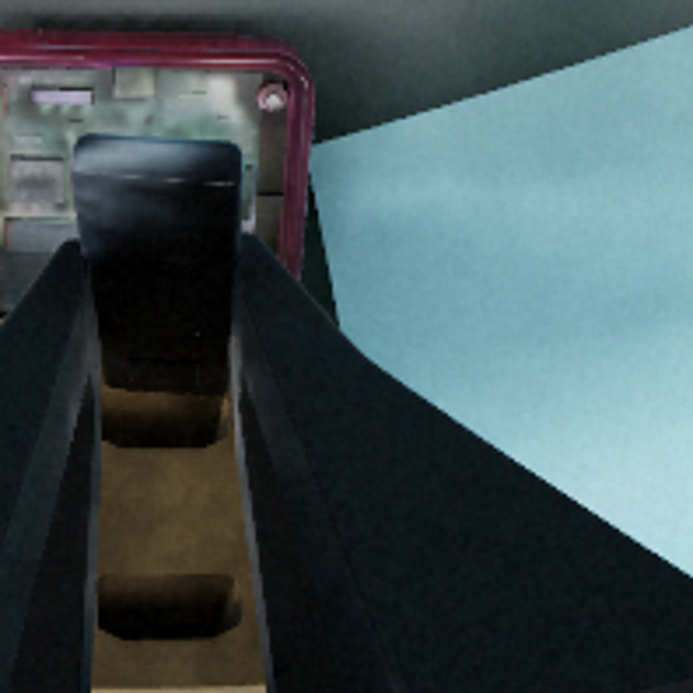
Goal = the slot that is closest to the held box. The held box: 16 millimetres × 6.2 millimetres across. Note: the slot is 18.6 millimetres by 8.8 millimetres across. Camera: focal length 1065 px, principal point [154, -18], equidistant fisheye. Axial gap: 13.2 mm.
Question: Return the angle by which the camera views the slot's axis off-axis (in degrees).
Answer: 25.0 degrees
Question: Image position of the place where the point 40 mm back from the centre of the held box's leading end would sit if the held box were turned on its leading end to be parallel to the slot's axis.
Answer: [187, 186]
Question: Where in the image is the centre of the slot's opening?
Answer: [161, 420]
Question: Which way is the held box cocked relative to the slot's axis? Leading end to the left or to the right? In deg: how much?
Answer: right, 3.8 degrees
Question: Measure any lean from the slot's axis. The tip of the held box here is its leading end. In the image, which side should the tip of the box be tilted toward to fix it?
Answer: Left
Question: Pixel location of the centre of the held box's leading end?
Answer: [167, 378]
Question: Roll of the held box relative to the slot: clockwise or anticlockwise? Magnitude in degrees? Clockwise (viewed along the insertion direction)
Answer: clockwise, 6.9 degrees
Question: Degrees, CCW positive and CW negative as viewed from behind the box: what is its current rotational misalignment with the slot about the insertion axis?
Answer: -6.9°
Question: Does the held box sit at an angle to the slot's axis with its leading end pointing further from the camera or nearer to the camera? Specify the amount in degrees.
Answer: further, 1.4 degrees
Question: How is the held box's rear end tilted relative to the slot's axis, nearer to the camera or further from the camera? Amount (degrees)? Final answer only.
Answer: nearer, 1.4 degrees
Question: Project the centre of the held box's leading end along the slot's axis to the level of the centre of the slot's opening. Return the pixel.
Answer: [162, 422]
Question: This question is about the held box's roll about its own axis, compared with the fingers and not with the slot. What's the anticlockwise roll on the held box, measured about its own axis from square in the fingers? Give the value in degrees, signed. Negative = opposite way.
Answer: -7.3
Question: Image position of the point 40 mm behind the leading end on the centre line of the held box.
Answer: [158, 192]
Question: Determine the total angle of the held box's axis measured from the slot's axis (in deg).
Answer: 4.1 degrees
